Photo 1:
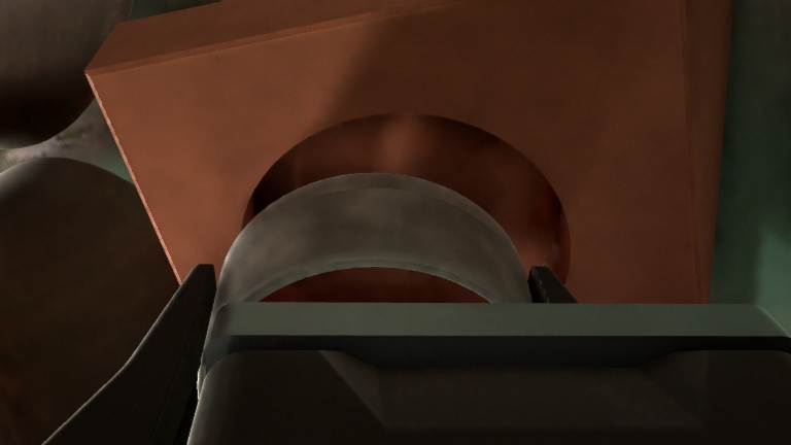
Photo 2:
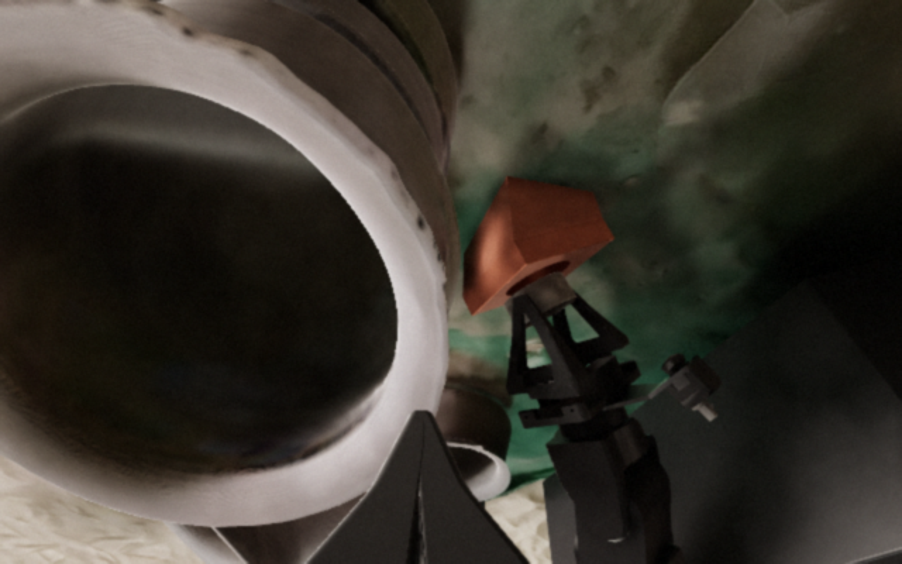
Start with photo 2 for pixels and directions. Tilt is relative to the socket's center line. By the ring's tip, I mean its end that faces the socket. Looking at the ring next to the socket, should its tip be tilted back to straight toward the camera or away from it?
Its tip should be tilted back away from the camera.
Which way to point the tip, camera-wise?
Away from the camera.
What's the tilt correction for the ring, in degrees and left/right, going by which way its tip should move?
3° right
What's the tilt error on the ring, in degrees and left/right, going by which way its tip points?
3° left
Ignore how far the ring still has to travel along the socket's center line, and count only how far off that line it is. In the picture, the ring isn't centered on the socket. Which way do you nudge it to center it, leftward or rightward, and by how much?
Rightward, 8.4 mm
